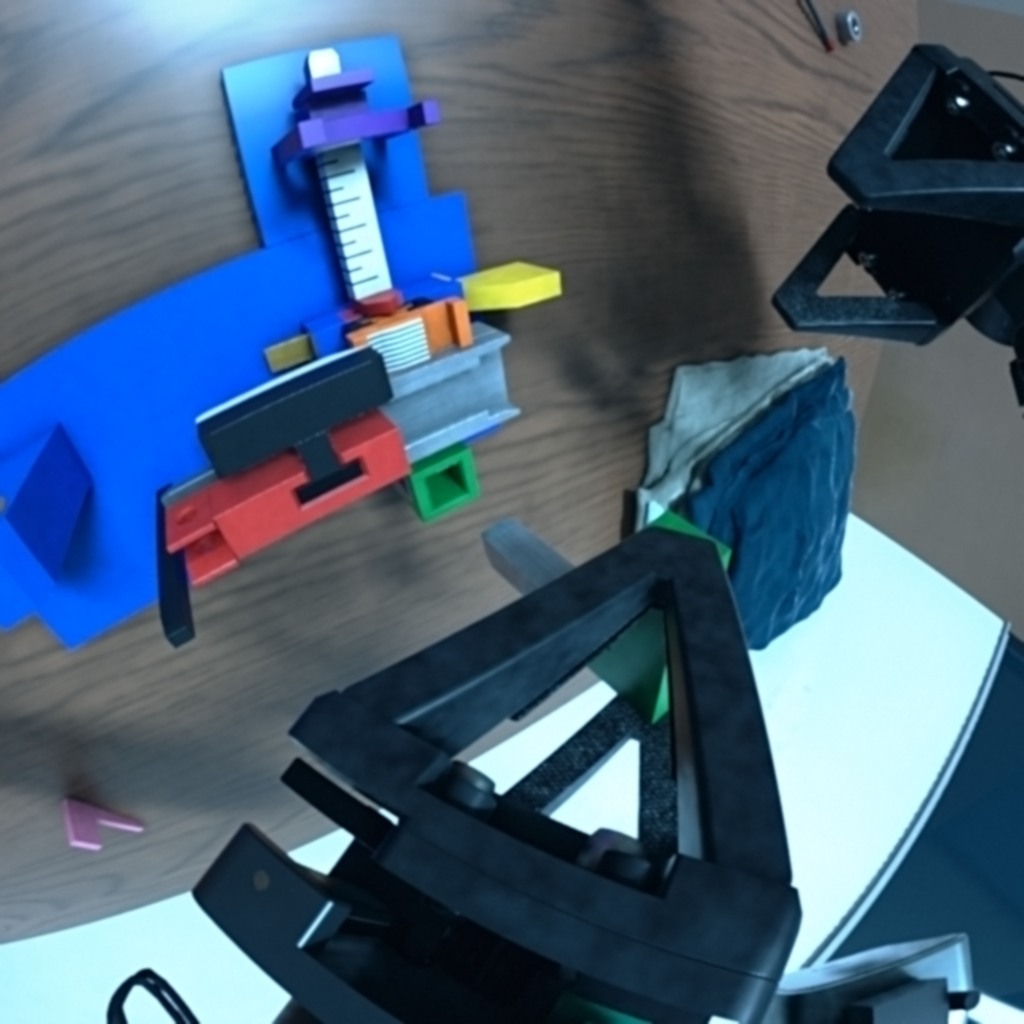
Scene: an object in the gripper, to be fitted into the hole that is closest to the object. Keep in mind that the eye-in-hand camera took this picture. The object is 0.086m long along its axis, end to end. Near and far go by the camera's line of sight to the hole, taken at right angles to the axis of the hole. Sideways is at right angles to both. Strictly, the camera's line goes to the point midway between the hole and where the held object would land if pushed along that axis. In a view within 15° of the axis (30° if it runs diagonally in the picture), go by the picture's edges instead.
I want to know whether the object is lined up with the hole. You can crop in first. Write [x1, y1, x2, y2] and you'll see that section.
[410, 430, 590, 610]
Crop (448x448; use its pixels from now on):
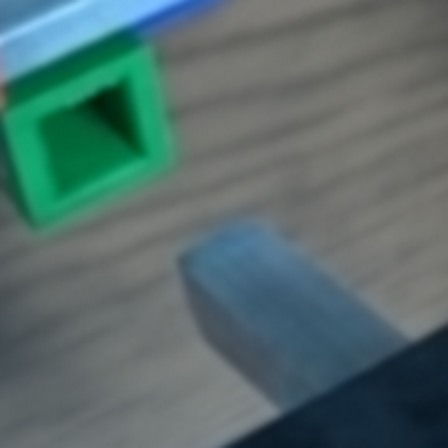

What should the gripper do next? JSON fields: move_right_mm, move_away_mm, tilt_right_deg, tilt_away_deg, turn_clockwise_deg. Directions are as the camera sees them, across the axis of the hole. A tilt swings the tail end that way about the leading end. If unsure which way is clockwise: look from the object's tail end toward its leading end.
{"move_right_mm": 0.2, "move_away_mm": -9.2, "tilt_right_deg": -3, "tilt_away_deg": -1, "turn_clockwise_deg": 0}

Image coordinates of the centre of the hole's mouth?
(92, 141)

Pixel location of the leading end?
(211, 264)

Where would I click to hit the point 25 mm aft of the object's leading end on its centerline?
(320, 357)

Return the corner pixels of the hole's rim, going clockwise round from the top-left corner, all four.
(34, 123), (127, 77), (145, 159), (57, 204)

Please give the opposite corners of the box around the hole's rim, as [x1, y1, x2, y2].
[34, 77, 145, 204]

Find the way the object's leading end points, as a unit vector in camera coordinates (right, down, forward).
[-0.60, -0.47, 0.64]

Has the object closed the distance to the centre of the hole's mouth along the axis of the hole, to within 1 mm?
No

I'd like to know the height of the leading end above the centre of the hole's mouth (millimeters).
27.4 mm

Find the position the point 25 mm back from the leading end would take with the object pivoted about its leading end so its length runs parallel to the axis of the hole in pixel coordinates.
(310, 363)

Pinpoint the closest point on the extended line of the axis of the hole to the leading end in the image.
(182, 232)

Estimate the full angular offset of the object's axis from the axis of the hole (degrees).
4°
